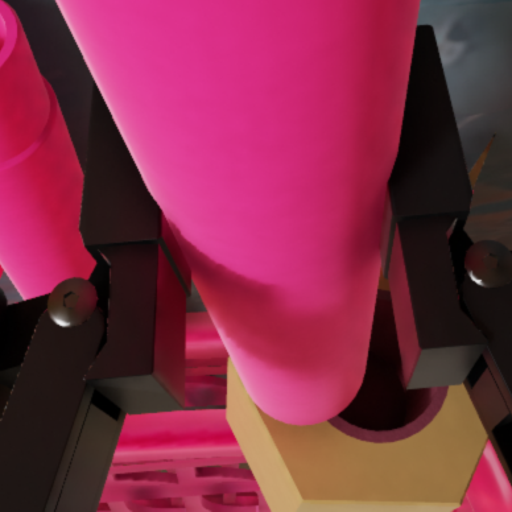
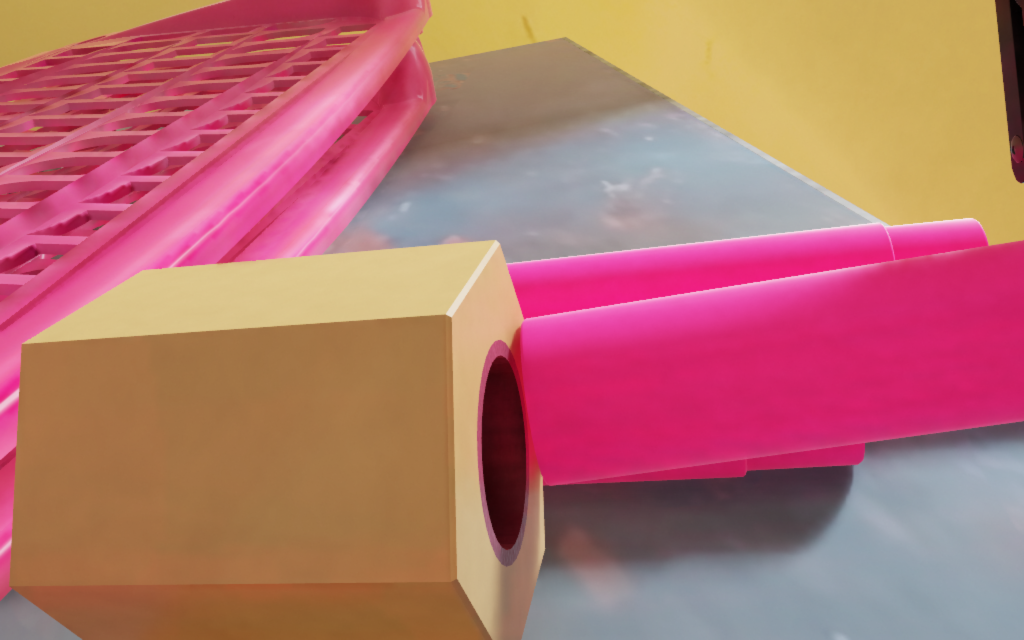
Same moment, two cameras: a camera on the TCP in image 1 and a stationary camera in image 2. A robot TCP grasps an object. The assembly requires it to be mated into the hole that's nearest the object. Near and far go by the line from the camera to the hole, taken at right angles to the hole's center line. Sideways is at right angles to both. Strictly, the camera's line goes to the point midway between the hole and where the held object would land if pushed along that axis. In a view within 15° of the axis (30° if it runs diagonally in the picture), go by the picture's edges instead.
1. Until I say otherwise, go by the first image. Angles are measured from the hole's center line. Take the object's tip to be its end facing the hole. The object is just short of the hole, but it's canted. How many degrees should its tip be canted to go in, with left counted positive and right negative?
+5°
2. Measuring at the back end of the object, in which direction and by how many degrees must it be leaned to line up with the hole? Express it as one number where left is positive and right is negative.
-5°
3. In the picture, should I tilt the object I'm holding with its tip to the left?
Yes
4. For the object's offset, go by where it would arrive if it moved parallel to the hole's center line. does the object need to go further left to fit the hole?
no
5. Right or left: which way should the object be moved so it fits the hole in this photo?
right
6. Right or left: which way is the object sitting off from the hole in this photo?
left
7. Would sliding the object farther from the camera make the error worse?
No
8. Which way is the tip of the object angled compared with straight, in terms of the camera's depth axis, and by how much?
Away from the camera, 6°
